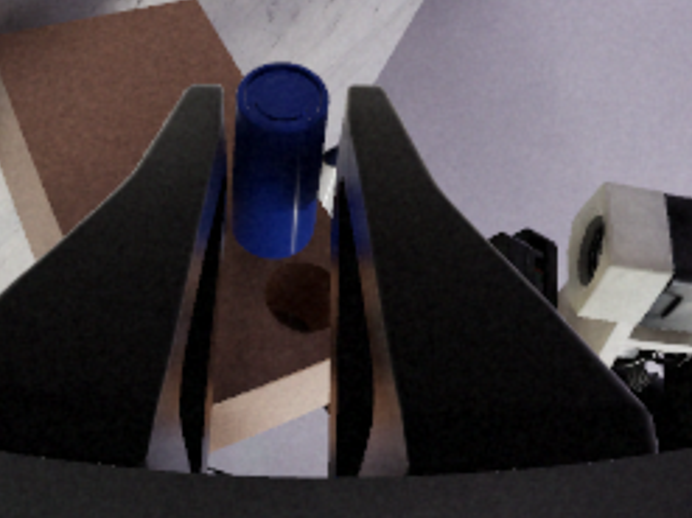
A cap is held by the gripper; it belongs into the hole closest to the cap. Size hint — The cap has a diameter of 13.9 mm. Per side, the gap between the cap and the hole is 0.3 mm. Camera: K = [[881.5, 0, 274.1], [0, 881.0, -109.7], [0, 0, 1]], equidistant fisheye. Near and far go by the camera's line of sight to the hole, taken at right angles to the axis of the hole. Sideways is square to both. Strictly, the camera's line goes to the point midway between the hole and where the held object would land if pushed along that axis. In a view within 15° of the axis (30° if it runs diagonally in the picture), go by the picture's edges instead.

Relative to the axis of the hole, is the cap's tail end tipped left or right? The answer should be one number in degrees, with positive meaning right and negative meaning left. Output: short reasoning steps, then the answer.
Leading end at [272, 223]
30 mm back along its center line: [281, 113]
If it were straight, that would be at [319, 114]
The difference has a component of 33.7 px left
At about 7.09 px/mm, that's 33.7 / 7.09 = 4.8 mm
Its tail end leans asin(4.8 / 30) = 9° that way, so its leading end points right
Final answer: -9
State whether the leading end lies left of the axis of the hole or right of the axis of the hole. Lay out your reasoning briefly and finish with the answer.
Leading end at [272, 223], hole at [304, 296]
Gap along the axis ≈ 15.4 mm
Pushed straight in, it lands at [253, 266]
Its miss has a component of 58.7 px left
Scale that way ≈ 5.59 px/mm
Offset = 58.7 / 5.59 = 10.5 mm
Final answer: left
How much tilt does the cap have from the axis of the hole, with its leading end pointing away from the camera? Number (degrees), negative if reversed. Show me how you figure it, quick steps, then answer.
Leading end at [272, 223]
30 mm back along its center line: [281, 113]
If it were straight, that would be at [319, 114]
The difference has a component of 12.6 px closer to the camera
At about 5.33 px/mm, that's 12.6 / 5.33 = 2.4 mm
Its tail end leans asin(2.4 / 30) = 5° that way, so its leading end points farther from the camera
Final answer: 5
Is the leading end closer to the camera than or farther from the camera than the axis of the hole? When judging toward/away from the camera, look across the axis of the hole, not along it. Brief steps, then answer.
Leading end at [272, 223], hole at [304, 296]
Gap along the axis ≈ 15.4 mm
Pushed straight in, it lands at [253, 266]
Its miss has a component of 5.6 px farther from the camera
Scale that way ≈ 4.71 px/mm
Offset = 5.6 / 4.71 = 1.2 mm
Final answer: farther
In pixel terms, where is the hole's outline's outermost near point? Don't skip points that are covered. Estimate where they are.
[289, 328]
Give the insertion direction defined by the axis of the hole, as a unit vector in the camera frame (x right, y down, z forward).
[-0.22, 0.78, 0.58]
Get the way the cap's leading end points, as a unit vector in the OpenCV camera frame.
[-0.04, 0.80, 0.60]
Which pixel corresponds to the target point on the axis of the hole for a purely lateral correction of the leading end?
[327, 255]
